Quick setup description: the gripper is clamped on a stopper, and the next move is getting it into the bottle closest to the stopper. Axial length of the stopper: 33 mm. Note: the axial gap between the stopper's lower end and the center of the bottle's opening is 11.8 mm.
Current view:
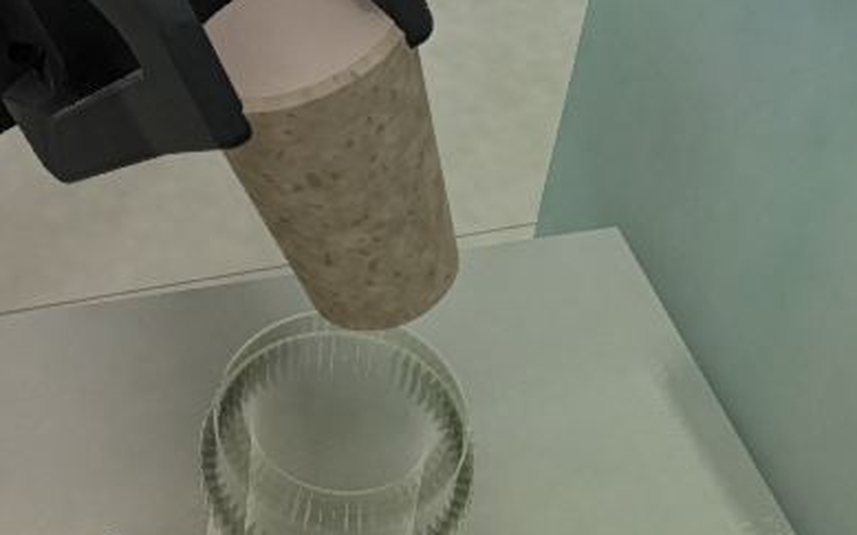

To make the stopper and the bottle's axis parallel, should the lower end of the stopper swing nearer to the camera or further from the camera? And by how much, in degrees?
2 deg further
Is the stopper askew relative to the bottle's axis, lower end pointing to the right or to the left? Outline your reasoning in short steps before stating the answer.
Lower end at (386, 278)
30 mm back along its center line: (301, 58)
If it were straight, that would be at (416, 63)
The difference has a component of 115.3 px to the left
At about 10.56 px/mm, that's 115.3 / 10.56 = 10.9 mm
Its back end leans asin(10.9 / 30) = 21° that way, so its lower end points to the right
Answer: right
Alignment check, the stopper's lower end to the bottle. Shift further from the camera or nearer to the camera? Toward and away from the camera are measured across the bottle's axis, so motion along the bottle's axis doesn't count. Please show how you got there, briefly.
Lower end at (386, 278), bottle at (343, 400)
Gap along the axis ≈ 11.8 mm
Pushed straight in, it lands at (376, 347)
Its miss has a component of 57.6 px further from the camera
Scale that way ≈ 7.16 px/mm
Offset = 57.6 / 7.16 = 8.0 mm
Answer: nearer
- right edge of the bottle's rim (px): (443, 415)
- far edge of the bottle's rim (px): (354, 323)
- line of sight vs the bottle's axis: 37 deg
